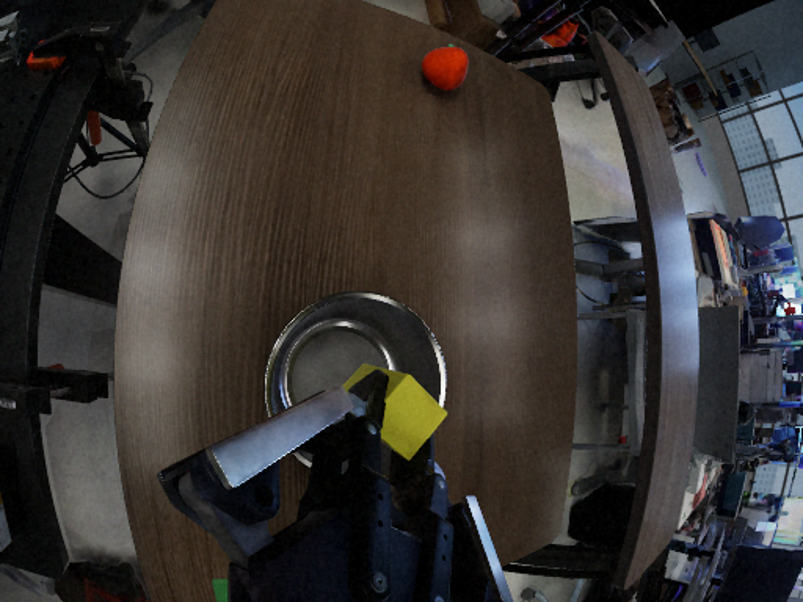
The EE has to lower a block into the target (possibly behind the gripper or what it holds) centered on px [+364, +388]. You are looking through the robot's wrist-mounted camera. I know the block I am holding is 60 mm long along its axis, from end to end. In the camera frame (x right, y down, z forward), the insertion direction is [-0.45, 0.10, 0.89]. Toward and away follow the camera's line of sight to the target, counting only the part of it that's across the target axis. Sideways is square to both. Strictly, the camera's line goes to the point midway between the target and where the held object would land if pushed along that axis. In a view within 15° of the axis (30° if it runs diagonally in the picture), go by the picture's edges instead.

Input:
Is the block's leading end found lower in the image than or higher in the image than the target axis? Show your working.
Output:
Leading end at (364, 396), target at (364, 388)
Gap along the axis ≈ 1.8 mm
Pushed straight in, it lands at (363, 396)
Its miss has a component of 7.3 px toward the bottom of the picture
Scale that way ≈ 1.65 px/mm
Offset = 7.3 / 1.65 = 4.4 mm
=> Lower
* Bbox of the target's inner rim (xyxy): [269, 295, 444, 476]
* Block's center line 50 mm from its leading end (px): (401, 413)
